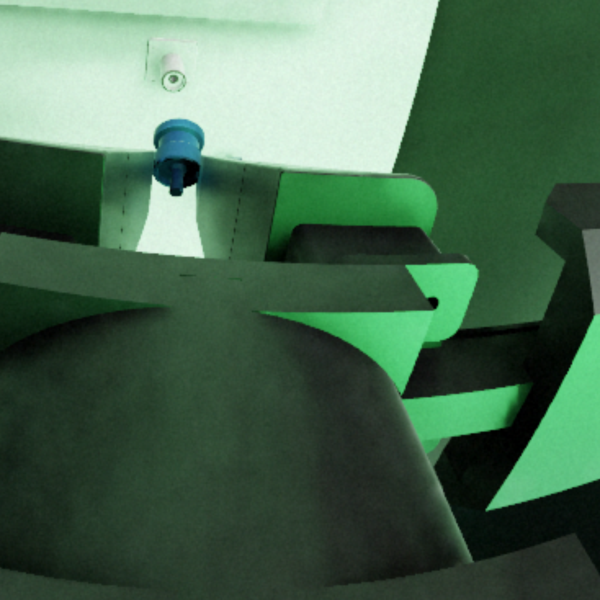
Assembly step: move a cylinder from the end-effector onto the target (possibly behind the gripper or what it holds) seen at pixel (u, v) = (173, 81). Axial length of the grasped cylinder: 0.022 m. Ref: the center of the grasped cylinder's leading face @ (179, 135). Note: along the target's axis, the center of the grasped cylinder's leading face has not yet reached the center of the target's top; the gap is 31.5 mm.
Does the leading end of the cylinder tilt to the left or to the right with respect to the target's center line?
Right
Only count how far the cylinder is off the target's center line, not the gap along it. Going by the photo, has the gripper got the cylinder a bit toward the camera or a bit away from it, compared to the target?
A bit away from the camera, 1.8 mm.
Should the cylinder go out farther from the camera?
No
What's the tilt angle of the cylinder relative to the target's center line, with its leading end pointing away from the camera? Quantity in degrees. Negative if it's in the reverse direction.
-12
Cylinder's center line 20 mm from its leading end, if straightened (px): (184, 175)
